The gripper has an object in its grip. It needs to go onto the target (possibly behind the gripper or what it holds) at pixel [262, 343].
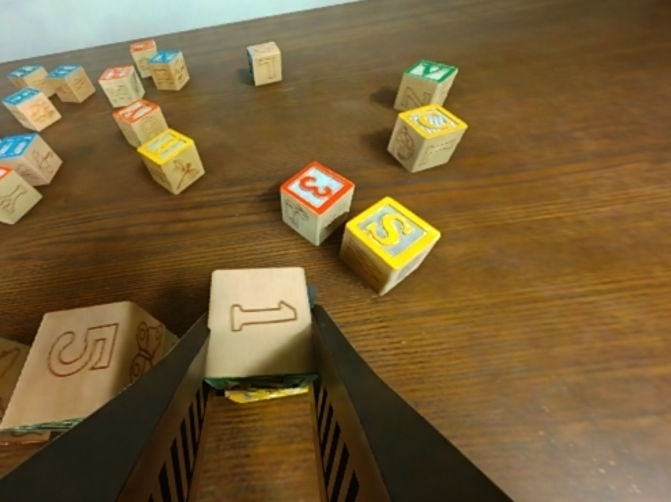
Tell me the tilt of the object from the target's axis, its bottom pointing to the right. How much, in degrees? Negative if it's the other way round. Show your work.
Bottom at (260, 341)
20 mm back along its center line: (259, 325)
If it were straight, that would be at (253, 325)
The difference has a component of 6.4 px to the right
At about 3.19 px/mm, that's 6.4 / 3.19 = 2.0 mm
Its top leans asin(2.0 / 20) = 6° that way, so its bottom points to the left
Final answer: -6
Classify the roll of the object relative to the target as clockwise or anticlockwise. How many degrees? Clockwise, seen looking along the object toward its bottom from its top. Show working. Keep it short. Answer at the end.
Across its bottom, its midline runs from (220, 343) to (300, 340)
Matched to the target, that would run from (220, 347) to (299, 336)
So it's rolled about 6° clockwise
Final answer: Clockwise, 6 deg
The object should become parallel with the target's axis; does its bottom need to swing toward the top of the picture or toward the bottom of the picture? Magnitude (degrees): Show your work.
Bottom at (260, 341)
20 mm back along its center line: (259, 325)
If it were straight, that would be at (253, 325)
The difference has a component of 0.1 px toward the top of the picture
At about 3.34 px/mm, that's 0.1 / 3.34 = 0.0 mm
Its top leans asin(0.0 / 20) = 0° that way
Final answer: 0 deg
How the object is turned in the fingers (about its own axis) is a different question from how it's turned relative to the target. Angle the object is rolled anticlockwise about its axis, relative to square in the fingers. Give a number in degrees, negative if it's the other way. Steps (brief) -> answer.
Across its bottom, its midline runs from (220, 343) to (300, 340)
Square in the fingers, that would run from (221, 342) to (300, 341)
So it's rolled about 2° anticlockwise
Final answer: 2
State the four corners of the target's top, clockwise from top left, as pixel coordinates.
(221, 311), (292, 298), (310, 382), (225, 397)
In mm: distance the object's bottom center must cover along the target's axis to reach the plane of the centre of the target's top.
Can't tell exactly when looking along the axis: probably 0 to 9 mm. A look from the side would settle it.
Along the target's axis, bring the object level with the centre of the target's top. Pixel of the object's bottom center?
(261, 344)
